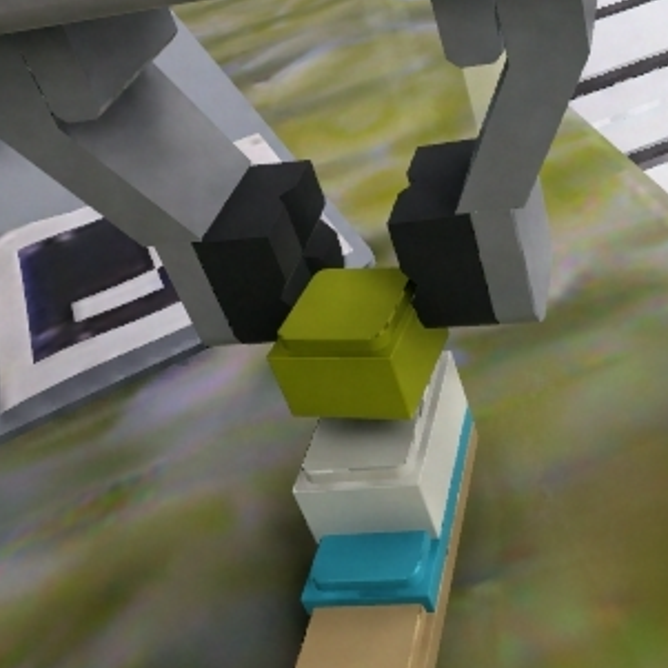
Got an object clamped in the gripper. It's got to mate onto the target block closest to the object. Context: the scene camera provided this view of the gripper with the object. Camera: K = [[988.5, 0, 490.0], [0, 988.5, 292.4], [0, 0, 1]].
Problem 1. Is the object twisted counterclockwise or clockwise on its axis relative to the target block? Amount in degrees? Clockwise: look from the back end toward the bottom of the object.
Clockwise, 8°
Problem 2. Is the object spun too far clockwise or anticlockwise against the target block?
clockwise
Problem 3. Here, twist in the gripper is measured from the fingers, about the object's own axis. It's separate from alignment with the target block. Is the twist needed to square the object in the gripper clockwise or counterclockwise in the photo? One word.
counterclockwise
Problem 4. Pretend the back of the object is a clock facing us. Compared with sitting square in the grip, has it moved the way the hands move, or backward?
It has moved the way the hands move, 7°.
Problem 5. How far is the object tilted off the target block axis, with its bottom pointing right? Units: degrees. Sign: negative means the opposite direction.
-1
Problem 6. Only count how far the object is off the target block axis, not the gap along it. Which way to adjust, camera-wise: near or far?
Near.
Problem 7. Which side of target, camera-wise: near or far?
Far.
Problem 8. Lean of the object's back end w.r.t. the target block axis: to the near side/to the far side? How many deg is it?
Near side, 1°
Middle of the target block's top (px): [371, 405]
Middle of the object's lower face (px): [373, 373]
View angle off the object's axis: 53°
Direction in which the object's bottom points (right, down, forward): [0.21, 0.79, 0.57]
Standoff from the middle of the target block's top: 3.1 mm
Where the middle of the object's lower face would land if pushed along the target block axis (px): [380, 392]
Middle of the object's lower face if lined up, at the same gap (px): [364, 386]
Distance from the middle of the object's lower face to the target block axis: 2.4 mm
